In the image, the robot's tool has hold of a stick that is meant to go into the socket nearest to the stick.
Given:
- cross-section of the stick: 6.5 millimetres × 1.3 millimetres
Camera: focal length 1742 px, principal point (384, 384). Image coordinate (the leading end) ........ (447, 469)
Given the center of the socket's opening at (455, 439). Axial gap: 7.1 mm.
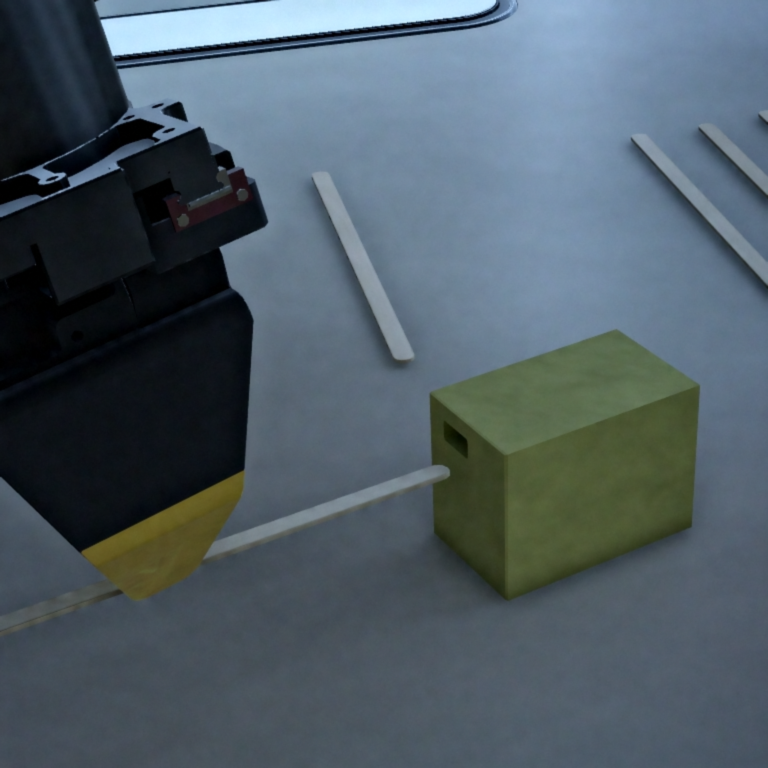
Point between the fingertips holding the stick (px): (150, 579)
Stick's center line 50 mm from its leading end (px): (252, 537)
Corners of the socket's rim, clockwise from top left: (443, 419), (467, 439), (467, 459), (443, 439)
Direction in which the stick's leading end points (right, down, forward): [0.87, -0.28, 0.41]
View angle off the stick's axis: 65 degrees
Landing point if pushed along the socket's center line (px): (473, 459)
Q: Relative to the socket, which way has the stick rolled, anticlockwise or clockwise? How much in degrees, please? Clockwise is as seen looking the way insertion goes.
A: Anticlockwise, 9 degrees
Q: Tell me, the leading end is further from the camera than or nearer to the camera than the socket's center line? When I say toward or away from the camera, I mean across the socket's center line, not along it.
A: Nearer
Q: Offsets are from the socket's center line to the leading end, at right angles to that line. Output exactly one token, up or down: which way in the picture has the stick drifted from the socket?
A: down
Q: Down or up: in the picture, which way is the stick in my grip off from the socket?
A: down
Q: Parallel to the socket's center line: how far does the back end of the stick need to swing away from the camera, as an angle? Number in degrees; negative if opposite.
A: 0
